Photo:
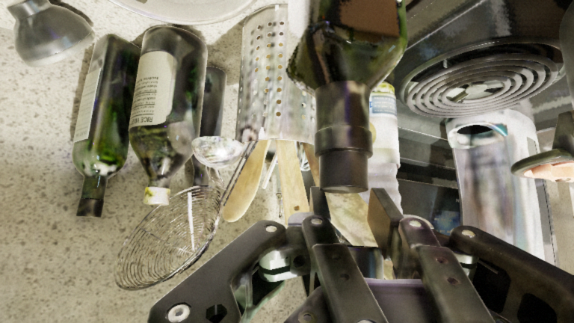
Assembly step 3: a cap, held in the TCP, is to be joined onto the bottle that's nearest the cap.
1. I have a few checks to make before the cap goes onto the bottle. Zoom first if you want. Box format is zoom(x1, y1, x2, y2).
zoom(300, 160, 420, 280)
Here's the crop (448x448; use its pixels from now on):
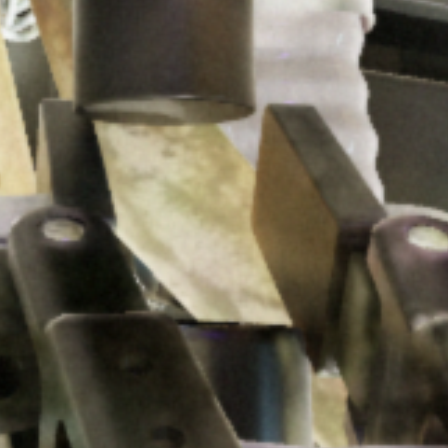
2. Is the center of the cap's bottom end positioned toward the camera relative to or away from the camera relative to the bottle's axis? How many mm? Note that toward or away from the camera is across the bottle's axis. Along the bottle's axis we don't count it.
Hard to tell from this view: somewhere between 2.0 mm toward and 9.0 mm away. I'd look again from closer, or from another side.
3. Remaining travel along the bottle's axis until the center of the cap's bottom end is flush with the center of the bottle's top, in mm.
27.2 mm
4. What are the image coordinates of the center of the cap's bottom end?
(190, 322)
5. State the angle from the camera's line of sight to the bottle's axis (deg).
81°
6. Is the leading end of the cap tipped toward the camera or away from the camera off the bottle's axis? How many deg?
0°
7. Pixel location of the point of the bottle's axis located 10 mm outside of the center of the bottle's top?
(165, 188)
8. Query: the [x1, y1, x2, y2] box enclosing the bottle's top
[74, 99, 256, 126]
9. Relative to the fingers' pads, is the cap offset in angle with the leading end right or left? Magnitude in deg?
Hard to tell from this view: somewhere between 12° left and 16° right. I'd look again from closer, or from another side.
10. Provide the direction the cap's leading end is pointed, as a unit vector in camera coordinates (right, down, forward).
[0.03, -0.97, 0.24]
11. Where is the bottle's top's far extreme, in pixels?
(165, 126)
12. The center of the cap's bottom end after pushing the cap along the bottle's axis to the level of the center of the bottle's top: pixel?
(186, 118)
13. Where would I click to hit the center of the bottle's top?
(163, 113)
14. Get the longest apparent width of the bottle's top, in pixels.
182 px
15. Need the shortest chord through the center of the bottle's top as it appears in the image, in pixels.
28 px
